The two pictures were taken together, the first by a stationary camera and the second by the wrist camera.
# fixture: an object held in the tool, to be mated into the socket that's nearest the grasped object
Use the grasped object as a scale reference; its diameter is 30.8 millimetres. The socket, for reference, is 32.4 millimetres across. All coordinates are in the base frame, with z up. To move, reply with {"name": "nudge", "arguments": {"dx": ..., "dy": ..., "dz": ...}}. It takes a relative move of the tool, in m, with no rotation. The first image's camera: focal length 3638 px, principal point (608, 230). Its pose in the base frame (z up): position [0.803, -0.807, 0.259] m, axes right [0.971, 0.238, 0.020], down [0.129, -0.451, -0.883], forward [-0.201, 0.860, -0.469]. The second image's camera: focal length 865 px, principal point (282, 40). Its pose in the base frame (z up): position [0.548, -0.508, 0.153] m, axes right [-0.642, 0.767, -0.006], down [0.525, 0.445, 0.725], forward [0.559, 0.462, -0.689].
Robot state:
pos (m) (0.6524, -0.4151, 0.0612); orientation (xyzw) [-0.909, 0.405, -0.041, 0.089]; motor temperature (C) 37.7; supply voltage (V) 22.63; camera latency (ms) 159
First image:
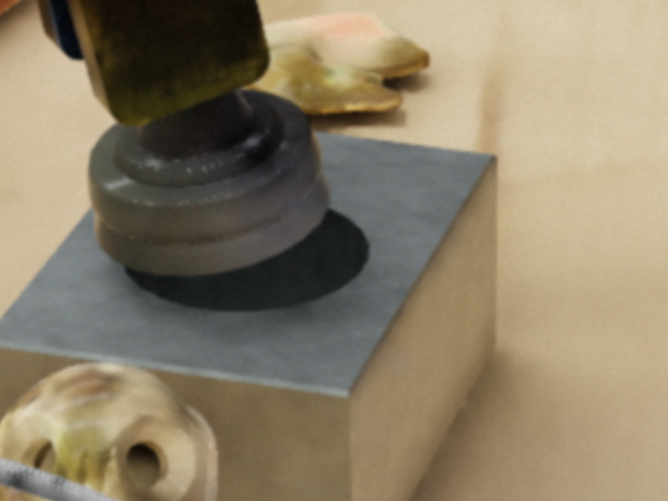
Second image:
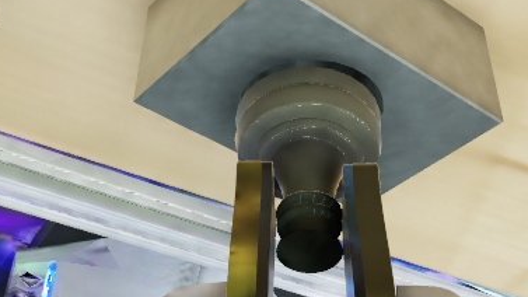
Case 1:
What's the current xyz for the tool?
(0.6524, -0.4151, 0.0612)
